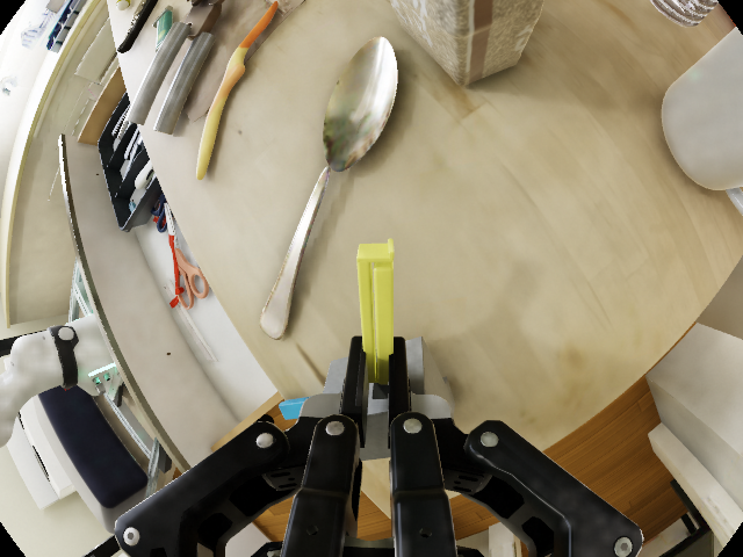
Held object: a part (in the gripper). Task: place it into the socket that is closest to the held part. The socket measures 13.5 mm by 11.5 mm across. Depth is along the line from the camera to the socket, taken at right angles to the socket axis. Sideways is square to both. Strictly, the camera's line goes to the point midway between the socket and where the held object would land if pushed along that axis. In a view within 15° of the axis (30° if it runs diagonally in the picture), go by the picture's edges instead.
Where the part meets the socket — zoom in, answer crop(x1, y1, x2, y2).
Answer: crop(290, 290, 440, 440)
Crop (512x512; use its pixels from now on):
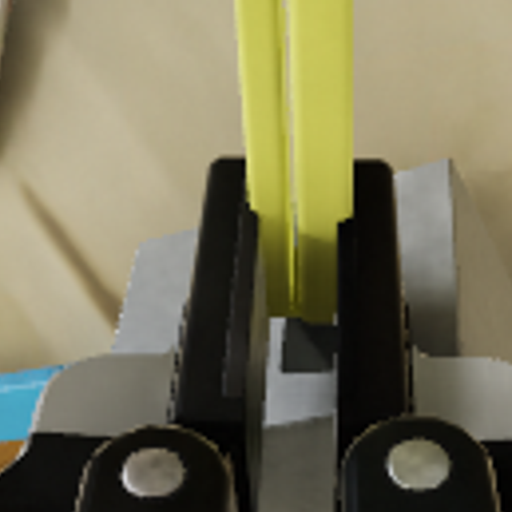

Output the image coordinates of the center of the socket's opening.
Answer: (324, 330)

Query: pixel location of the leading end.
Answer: (305, 292)

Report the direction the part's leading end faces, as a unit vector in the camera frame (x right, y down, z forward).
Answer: [0.04, 0.87, 0.50]

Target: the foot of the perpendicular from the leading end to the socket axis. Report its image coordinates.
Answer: (293, 285)

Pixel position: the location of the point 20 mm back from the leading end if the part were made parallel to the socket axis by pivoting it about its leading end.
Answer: (227, 177)

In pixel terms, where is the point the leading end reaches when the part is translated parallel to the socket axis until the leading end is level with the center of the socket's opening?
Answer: (336, 337)

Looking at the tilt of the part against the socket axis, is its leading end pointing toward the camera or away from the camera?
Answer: Away

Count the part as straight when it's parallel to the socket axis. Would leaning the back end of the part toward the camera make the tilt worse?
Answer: Yes

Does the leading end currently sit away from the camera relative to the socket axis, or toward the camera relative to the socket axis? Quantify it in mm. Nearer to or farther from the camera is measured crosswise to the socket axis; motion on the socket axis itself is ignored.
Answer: 2.2 mm toward

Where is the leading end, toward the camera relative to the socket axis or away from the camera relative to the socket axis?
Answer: Toward

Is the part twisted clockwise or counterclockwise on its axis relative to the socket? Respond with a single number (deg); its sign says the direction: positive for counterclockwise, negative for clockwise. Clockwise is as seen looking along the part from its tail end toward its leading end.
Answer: 3

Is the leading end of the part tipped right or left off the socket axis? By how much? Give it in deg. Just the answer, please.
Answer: 21° left

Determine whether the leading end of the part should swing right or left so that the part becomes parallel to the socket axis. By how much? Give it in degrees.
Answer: 21° right

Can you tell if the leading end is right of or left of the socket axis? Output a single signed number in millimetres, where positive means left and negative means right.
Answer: -0.7

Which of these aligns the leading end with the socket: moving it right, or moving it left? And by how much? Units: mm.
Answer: 0.7 mm left

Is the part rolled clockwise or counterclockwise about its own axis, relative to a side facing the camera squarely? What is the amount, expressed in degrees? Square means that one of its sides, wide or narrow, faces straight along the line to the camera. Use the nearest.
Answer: 2° clockwise

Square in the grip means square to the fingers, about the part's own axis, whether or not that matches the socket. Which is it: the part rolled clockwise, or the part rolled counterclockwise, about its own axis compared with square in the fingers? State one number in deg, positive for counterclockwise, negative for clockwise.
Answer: 0
